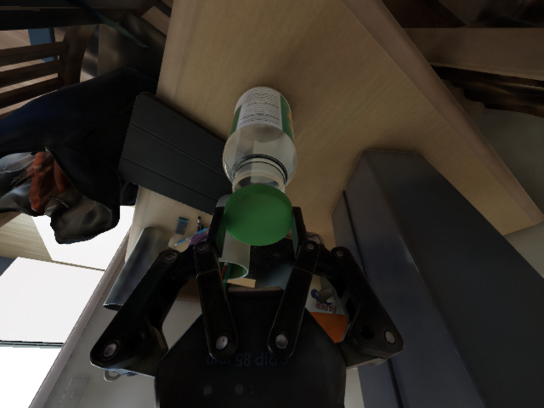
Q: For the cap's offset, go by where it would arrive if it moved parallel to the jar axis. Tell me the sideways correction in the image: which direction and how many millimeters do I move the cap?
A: Left, 1.5 mm
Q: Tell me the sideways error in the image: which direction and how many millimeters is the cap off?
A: Right, 1.5 mm
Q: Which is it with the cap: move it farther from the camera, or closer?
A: Move it closer to the camera, 3.6 mm.
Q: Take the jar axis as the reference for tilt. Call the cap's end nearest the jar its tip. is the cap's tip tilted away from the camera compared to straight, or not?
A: yes
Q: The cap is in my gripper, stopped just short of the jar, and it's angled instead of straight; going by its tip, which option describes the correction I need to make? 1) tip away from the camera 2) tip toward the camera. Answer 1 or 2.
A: 2
